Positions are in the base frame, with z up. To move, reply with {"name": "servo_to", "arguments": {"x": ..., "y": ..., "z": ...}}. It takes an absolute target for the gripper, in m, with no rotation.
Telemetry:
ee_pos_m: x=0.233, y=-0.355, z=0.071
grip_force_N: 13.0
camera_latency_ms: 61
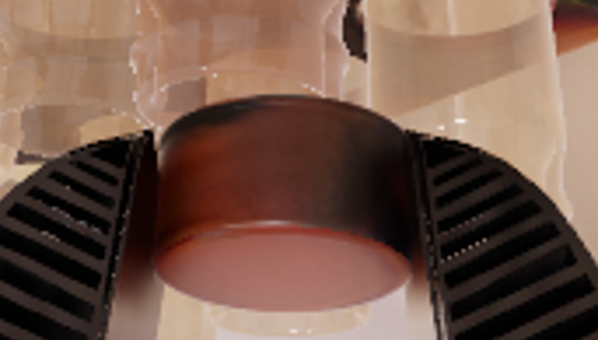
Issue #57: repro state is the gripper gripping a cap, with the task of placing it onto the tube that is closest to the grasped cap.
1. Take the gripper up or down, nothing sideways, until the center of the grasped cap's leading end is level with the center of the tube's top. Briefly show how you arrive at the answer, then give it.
Now at x=0.233, y=-0.355, z=0.071
Move by x=0.000, y=0.000, z=-0.006
x: 0.233 + 0.000 = 0.233
y: -0.355 + 0.000 = -0.355
z: 0.071 - 0.006 = 0.065
Answer: {"name": "servo_to", "arguments": {"x": 0.233, "y": -0.355, "z": 0.065}}
